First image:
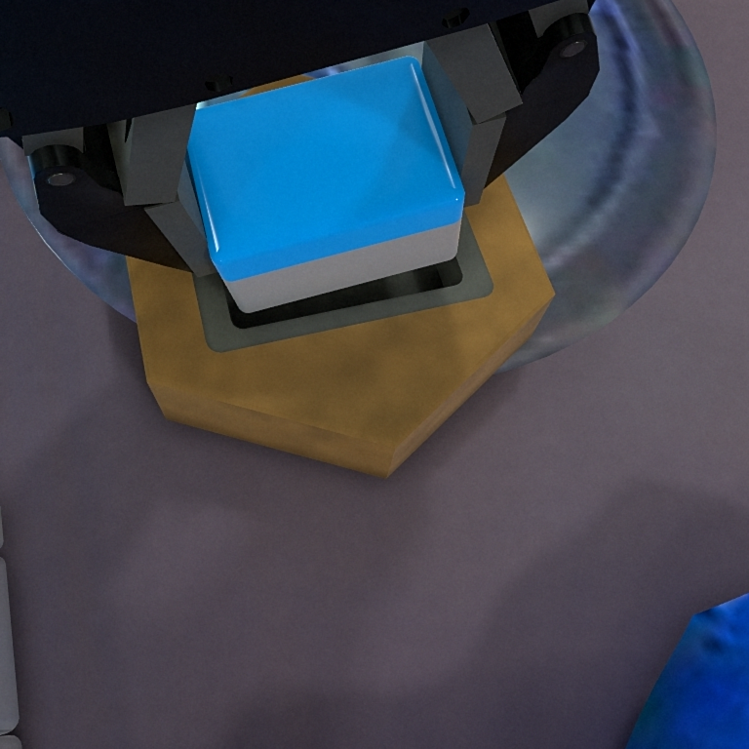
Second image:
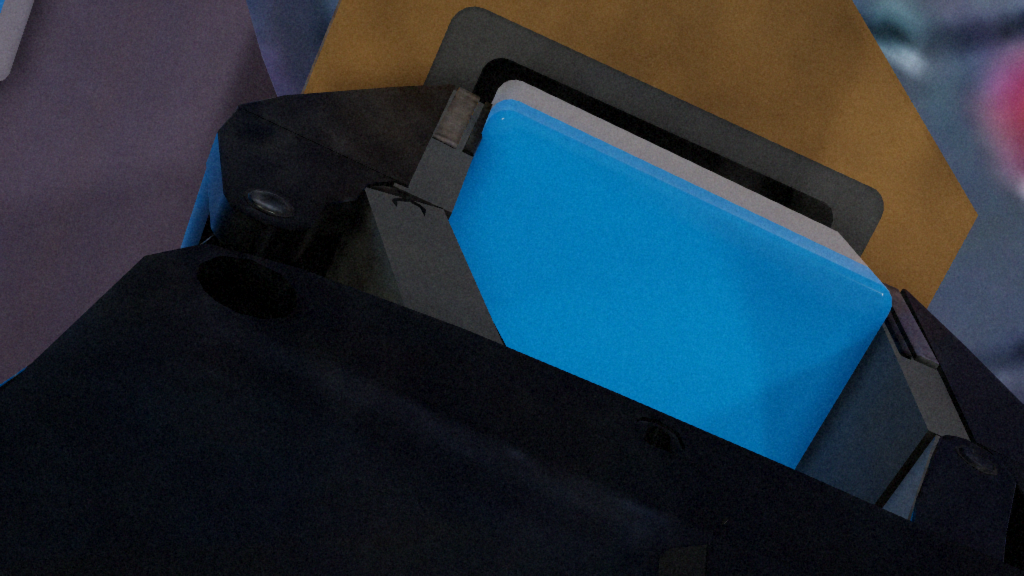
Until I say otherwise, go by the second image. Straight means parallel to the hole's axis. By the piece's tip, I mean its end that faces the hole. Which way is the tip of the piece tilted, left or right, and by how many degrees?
Right, 10 degrees
